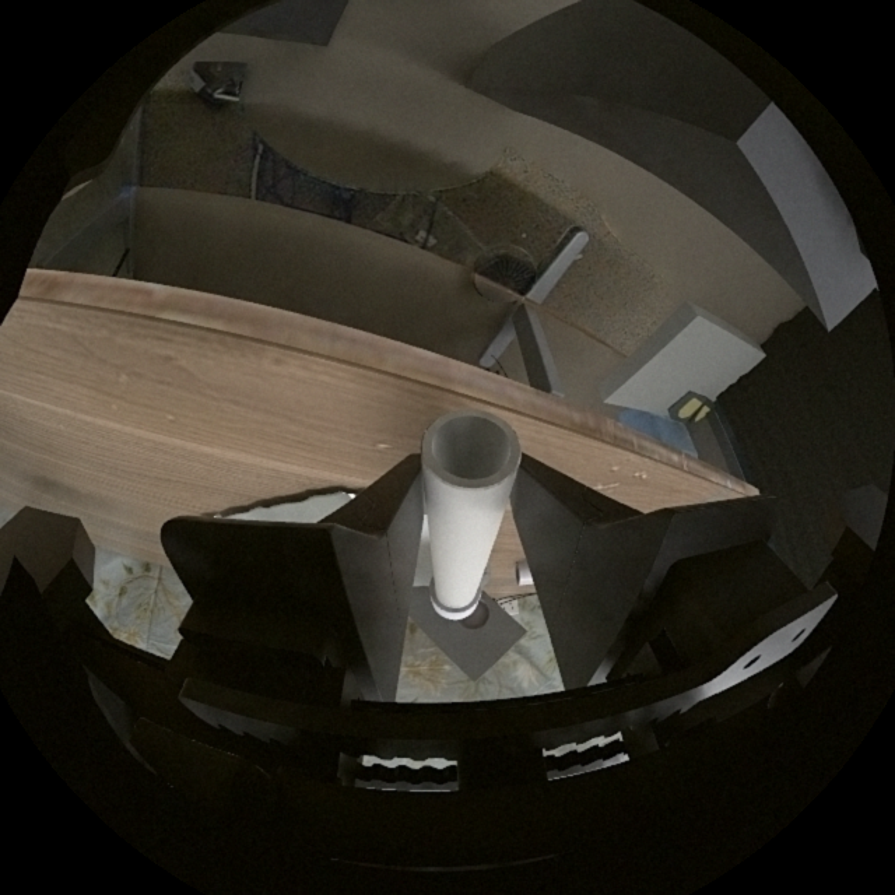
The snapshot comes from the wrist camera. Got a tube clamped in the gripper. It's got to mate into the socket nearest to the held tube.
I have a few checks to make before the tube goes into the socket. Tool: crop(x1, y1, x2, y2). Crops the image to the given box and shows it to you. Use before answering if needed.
crop(370, 530, 510, 670)
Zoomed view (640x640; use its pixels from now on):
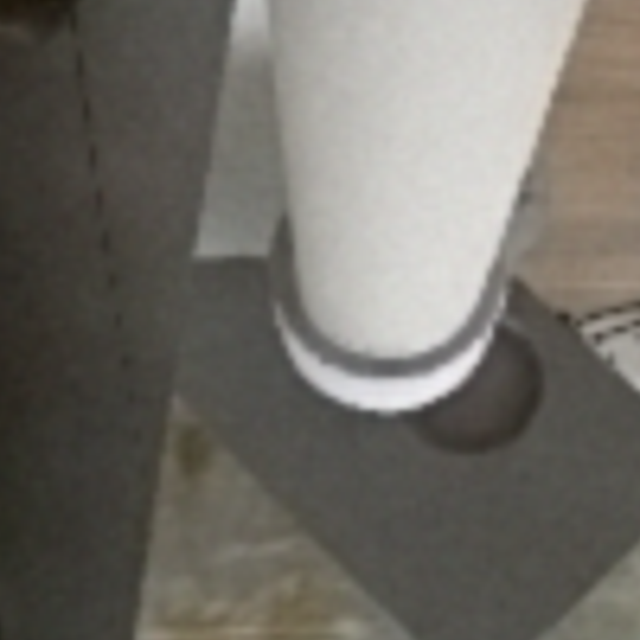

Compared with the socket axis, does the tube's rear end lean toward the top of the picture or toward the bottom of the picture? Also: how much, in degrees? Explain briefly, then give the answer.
Leading end at (386, 308)
50 mm back along its center line: (394, 228)
If it were straight, that would be at (353, 263)
The difference has a component of 35.0 px toward the top of the picture
At about 7.58 px/mm, that's 35.0 / 7.58 = 4.6 mm
Its rear end leans asin(4.6 / 50) = 5° that way, so its leading end points toward the bottom of the picture
Answer: Up, 5 degrees

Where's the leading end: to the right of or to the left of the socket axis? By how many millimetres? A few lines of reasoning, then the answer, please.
Leading end at (386, 308), socket at (468, 382)
Gap along the axis ≈ 121.7 mm
Pushed straight in, it lands at (430, 367)
Its miss has a component of 38.5 px to the left
Scale that way ≈ 4.39 px/mm
Offset = 38.5 / 4.39 = 8.8 mm
Answer: Left, 8.8 mm

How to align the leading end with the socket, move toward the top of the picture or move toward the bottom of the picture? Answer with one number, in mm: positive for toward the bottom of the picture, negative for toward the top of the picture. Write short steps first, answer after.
Leading end at (386, 308), socket at (468, 382)
Gap along the axis ≈ 121.7 mm
Pushed straight in, it lands at (430, 367)
Its miss has a component of 16.1 px toward the top of the picture
Scale that way ≈ 4.23 px/mm
Offset = 16.1 / 4.23 = 3.8 mm
Answer: 3.8

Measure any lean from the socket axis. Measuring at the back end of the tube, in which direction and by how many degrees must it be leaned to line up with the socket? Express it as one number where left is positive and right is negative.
+6°

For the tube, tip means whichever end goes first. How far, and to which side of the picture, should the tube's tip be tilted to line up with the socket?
6° to the right
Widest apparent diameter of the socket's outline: 151 px
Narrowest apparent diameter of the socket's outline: 144 px
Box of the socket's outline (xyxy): [393, 310, 544, 454]
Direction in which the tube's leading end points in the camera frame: [0.00, 0.59, 0.80]
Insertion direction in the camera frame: [0.10, 0.51, 0.85]
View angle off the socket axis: 4 degrees
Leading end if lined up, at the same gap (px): (442, 330)
